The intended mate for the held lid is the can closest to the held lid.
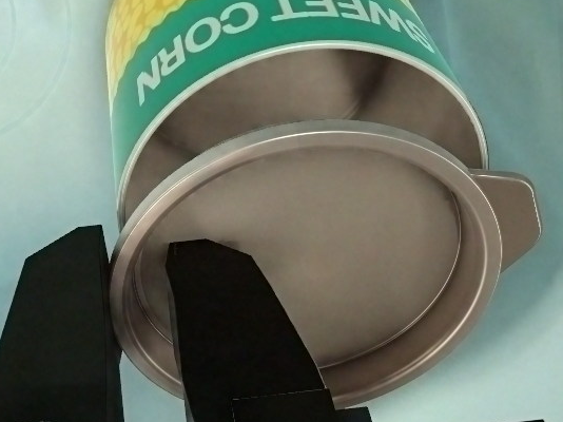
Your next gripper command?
Shift the held lid 4 mm right and 8 mm towards the camera. Then push it straight in.
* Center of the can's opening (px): (302, 206)
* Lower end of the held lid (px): (294, 256)
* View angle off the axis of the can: 41°
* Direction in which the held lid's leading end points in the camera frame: [-0.07, -0.63, 0.78]
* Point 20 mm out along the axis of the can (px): (330, 293)
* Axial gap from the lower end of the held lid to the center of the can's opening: 3 mm
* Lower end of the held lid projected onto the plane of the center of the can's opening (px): (291, 245)
